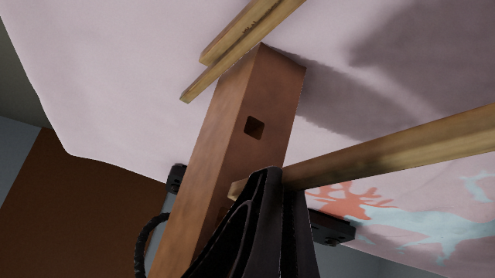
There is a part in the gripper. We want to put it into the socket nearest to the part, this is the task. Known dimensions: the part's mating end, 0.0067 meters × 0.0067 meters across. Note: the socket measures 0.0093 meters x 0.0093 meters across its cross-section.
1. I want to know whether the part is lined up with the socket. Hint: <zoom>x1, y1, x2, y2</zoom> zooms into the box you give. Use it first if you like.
<zoom>170, 120, 310, 260</zoom>
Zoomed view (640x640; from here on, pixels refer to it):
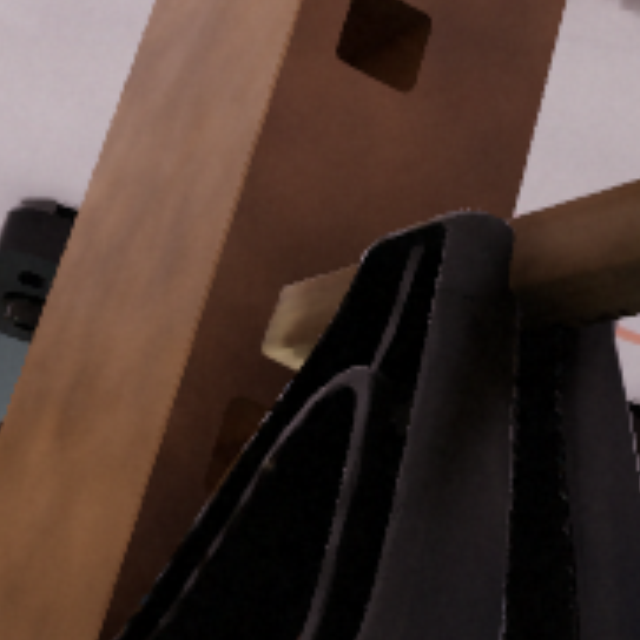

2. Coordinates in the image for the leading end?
(299, 334)

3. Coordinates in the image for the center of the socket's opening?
(260, 459)

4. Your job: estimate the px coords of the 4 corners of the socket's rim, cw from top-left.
(231, 391), (318, 428), (290, 528), (200, 492)

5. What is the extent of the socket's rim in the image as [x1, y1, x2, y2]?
[200, 391, 318, 528]

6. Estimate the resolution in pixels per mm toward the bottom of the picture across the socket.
11.5

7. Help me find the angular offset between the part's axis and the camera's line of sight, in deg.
29

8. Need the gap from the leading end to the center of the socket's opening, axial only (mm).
8.3

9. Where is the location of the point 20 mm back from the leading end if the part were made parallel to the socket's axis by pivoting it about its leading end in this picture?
(423, 297)

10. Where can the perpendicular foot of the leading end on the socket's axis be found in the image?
(305, 451)

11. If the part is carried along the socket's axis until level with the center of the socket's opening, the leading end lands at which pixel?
(255, 347)

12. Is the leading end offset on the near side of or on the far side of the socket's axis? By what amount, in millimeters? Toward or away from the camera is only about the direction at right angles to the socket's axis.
1.9 mm to the far side
